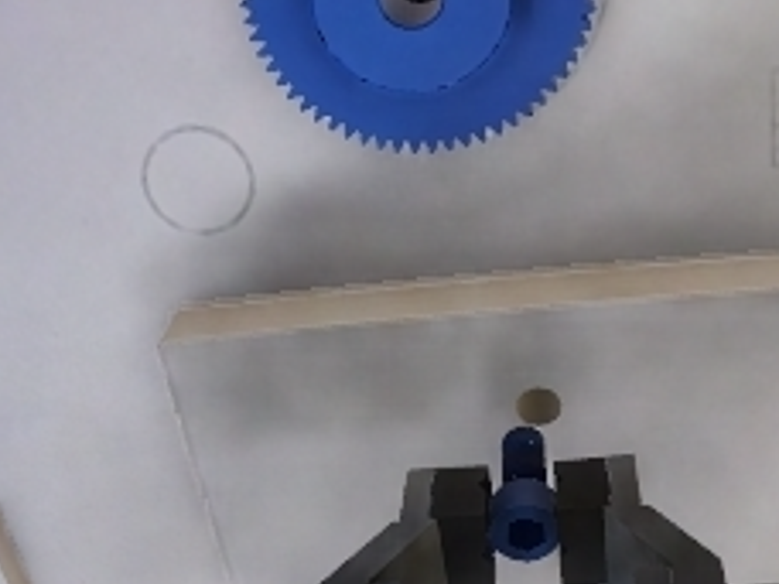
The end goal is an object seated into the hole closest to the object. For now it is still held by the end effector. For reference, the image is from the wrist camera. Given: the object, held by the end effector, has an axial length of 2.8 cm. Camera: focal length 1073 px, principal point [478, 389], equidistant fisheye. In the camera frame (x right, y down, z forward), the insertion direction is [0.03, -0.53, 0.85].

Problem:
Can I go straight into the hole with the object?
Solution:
No. Shift the object 0.3 cm to the right and 0.2 cm toward the viewer. Then push it straight in.
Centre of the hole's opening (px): [538, 407]
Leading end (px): [523, 441]
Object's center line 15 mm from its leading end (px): [522, 488]
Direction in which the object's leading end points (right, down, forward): [0.04, -0.54, 0.84]
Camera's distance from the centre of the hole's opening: 21.6 cm
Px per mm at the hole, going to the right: 5.0
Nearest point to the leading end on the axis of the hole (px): [539, 434]
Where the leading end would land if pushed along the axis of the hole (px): [523, 414]
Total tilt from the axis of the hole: 0.8 degrees
